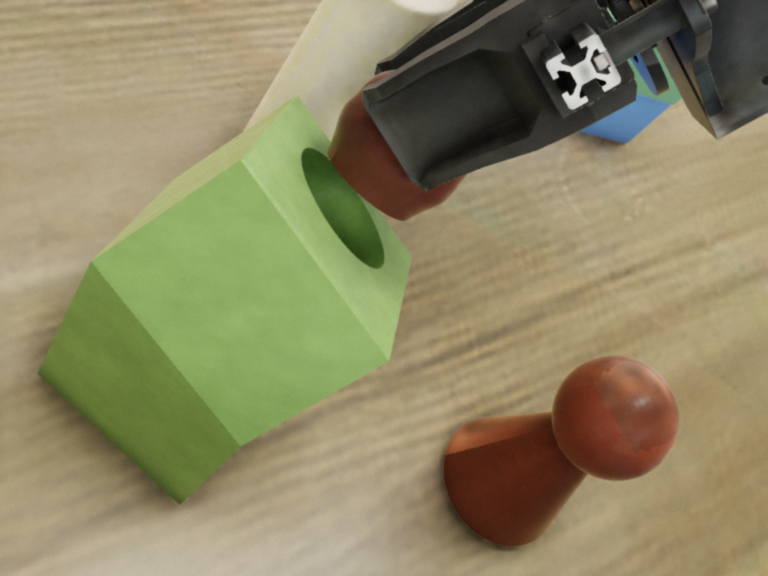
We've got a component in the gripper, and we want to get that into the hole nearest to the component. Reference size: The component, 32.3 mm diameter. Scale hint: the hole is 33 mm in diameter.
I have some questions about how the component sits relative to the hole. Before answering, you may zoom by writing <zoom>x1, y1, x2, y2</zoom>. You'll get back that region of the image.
<zoom>190, 70, 450, 330</zoom>
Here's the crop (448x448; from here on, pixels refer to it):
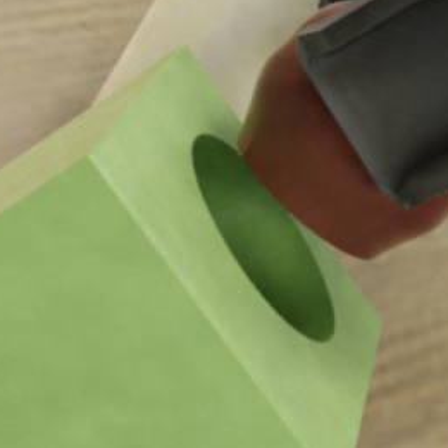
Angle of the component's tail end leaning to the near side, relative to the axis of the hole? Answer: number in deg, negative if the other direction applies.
1
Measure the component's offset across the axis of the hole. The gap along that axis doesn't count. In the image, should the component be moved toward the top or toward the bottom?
Bottom
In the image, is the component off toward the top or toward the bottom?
Top
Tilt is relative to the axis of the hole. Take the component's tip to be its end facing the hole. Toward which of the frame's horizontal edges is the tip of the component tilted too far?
Toward the bottom edge
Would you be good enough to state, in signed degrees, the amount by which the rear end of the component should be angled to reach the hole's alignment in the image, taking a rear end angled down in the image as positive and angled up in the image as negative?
+15°
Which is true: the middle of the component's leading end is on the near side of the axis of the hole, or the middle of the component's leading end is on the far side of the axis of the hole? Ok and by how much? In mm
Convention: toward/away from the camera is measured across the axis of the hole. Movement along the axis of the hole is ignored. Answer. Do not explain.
3.6 mm to the far side
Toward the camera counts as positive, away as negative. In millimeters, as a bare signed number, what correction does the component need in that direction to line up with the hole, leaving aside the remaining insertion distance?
3.6
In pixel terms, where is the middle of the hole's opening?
(265, 237)
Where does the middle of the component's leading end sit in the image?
(308, 195)
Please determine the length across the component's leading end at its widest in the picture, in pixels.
191
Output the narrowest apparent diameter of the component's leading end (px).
50
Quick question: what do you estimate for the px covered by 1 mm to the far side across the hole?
2.1
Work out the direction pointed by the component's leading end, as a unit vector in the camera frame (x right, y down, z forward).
[-0.65, 0.69, 0.33]
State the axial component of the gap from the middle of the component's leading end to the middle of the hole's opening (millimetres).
7.3
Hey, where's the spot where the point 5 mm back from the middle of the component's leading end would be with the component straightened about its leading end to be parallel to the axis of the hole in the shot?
(338, 176)
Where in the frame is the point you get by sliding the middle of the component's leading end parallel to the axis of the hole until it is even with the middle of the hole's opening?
(265, 223)
